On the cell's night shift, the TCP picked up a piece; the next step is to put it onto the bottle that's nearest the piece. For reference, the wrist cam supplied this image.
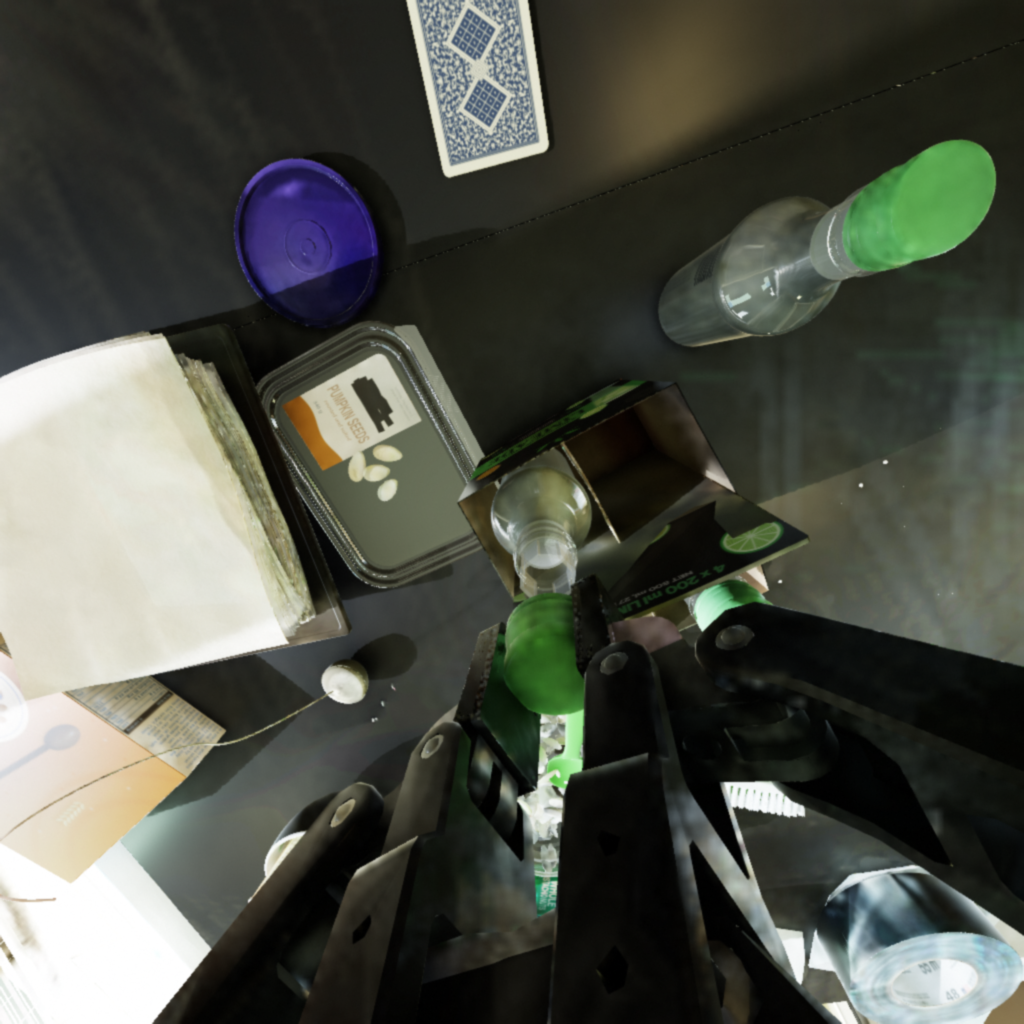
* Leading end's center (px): (551, 630)
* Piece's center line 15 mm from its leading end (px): (556, 671)

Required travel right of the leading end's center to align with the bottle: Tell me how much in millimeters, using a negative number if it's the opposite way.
0.4

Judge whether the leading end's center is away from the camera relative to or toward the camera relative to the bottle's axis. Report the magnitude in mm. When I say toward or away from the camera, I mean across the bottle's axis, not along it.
Toward, 0.1 mm

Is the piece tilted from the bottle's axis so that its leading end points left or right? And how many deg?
0 deg
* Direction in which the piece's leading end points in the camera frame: [0.02, -0.38, 0.92]
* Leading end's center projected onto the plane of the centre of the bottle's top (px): (546, 579)
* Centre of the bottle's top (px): (547, 579)
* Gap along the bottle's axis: 30.2 mm
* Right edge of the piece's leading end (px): (597, 626)

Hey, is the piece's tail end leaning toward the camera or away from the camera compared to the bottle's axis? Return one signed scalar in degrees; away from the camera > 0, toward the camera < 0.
4

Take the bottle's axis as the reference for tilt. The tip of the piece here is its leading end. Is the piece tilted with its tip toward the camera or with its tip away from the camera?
It's tilted 4° with its tip toward the camera.
